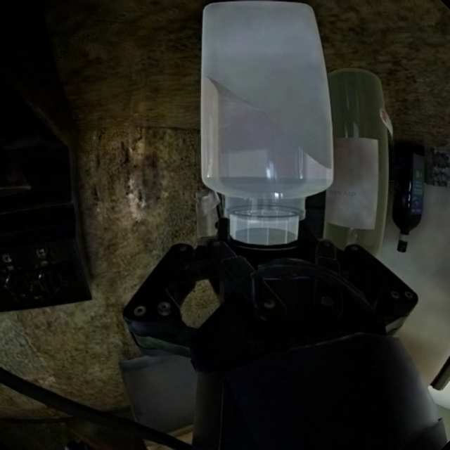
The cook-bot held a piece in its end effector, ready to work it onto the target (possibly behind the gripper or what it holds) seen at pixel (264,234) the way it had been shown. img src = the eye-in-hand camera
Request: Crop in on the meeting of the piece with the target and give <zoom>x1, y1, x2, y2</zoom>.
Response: <zoom>190, 180, 310, 300</zoom>
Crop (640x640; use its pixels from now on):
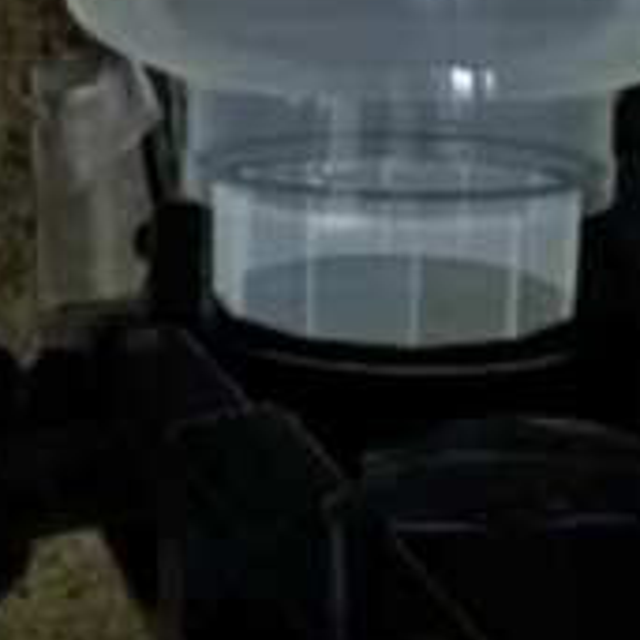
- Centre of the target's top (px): (396, 291)
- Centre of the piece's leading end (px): (401, 322)
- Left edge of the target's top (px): (215, 285)
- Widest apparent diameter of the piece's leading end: 407 px
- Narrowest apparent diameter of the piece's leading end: 86 px
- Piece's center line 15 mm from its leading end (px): (396, 429)
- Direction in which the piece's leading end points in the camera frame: [0.00, -0.99, -0.14]
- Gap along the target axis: 4.4 mm
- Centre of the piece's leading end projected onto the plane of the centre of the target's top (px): (402, 291)
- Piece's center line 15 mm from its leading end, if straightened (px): (396, 426)

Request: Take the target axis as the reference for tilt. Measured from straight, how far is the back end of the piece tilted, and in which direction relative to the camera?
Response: 5°, toward the camera
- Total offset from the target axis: 0.8 mm
